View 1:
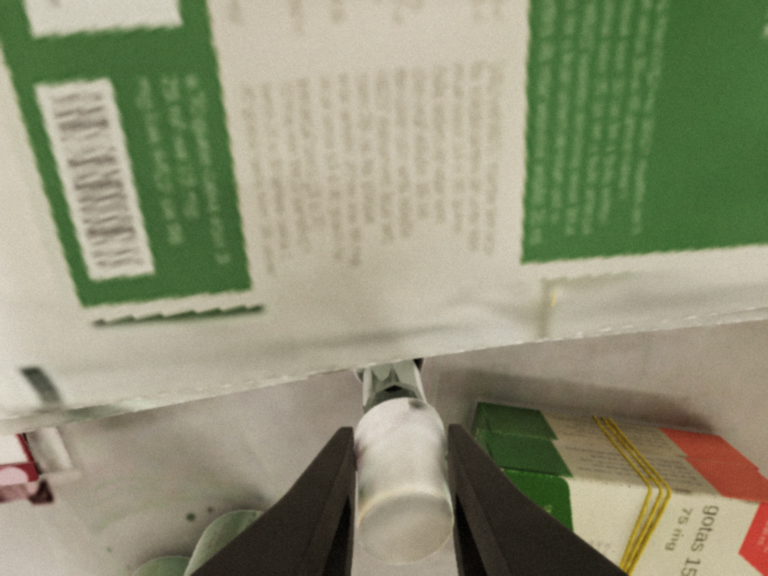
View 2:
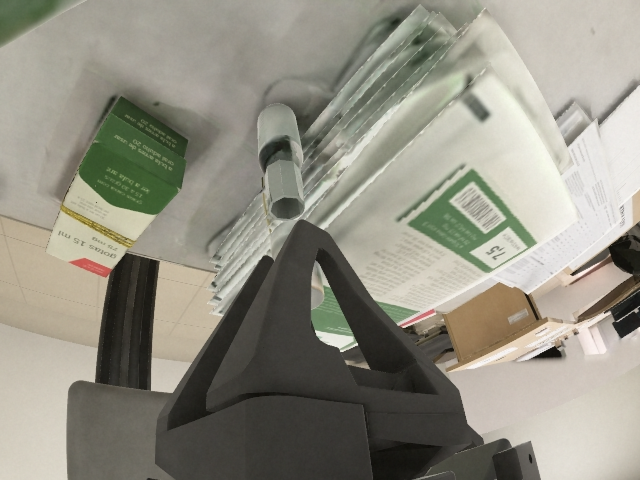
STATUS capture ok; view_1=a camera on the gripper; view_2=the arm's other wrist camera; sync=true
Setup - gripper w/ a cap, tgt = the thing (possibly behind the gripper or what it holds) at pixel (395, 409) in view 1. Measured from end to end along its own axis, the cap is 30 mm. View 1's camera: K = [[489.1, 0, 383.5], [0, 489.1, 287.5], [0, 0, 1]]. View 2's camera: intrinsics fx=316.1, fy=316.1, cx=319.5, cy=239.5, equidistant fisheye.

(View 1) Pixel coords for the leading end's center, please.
(398, 433)
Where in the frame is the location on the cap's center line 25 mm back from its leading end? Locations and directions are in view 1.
(404, 511)
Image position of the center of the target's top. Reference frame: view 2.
(286, 208)
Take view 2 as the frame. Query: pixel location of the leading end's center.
(294, 237)
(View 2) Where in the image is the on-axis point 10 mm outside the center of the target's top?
(289, 226)
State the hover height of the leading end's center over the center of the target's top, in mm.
15.0 mm
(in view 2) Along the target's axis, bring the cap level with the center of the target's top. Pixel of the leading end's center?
(290, 210)
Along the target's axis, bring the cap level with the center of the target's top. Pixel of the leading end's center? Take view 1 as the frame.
(395, 403)
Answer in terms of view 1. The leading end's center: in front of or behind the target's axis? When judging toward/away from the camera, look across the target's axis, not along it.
in front
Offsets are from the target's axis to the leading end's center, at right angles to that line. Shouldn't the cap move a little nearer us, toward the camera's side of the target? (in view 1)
No
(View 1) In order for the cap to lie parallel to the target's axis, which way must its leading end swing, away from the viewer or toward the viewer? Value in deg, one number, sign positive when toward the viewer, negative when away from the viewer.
-3
